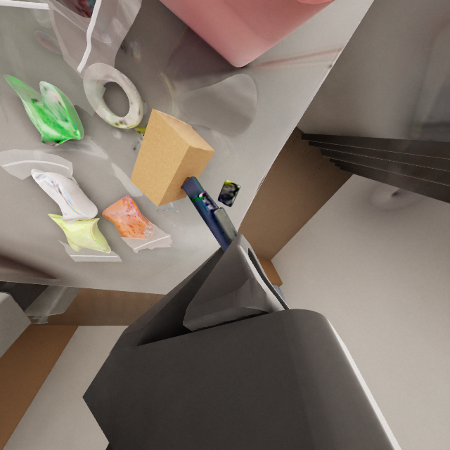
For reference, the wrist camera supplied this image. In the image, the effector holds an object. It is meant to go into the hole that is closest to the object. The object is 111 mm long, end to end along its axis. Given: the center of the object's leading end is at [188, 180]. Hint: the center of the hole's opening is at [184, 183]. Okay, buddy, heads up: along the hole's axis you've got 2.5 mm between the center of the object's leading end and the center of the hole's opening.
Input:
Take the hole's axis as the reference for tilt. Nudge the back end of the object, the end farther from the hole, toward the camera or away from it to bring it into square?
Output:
Away from it
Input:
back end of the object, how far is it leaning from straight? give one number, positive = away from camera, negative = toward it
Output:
-3°
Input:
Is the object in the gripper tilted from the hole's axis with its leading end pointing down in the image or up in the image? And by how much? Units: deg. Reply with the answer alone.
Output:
13 degrees up
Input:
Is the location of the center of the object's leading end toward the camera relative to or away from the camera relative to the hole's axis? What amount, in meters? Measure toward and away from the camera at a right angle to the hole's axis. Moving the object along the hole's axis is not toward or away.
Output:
0.0051 m toward
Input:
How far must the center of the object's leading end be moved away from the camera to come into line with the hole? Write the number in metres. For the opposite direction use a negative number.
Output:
0.0051
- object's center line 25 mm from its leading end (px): [204, 206]
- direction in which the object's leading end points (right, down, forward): [-0.53, -0.85, 0.03]
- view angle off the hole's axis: 68 degrees
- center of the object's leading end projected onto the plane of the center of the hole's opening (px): [186, 178]
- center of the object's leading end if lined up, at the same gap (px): [186, 185]
